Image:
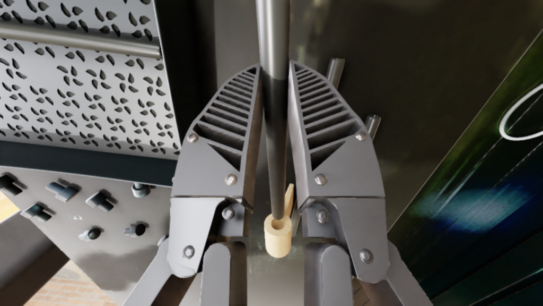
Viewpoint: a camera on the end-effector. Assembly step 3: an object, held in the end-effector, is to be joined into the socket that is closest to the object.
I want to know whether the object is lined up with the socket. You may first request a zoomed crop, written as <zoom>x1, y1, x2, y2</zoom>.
<zoom>230, 160, 330, 260</zoom>
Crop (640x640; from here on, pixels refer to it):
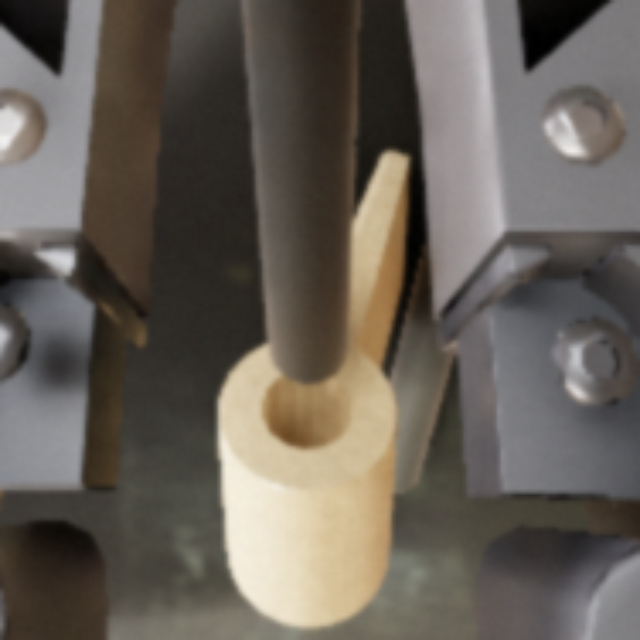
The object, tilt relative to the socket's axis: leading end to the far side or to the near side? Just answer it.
Far side
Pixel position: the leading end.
(308, 350)
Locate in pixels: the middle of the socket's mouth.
(307, 407)
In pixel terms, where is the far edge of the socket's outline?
(307, 368)
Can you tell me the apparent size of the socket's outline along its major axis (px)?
92
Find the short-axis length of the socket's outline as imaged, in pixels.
80
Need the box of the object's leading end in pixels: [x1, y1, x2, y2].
[269, 314, 347, 388]
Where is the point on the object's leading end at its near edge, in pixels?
(308, 388)
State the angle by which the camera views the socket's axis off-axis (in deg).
36
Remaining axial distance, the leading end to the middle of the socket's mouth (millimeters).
14.6 mm
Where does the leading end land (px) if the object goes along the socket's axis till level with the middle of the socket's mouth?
(308, 406)
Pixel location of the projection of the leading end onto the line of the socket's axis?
(306, 351)
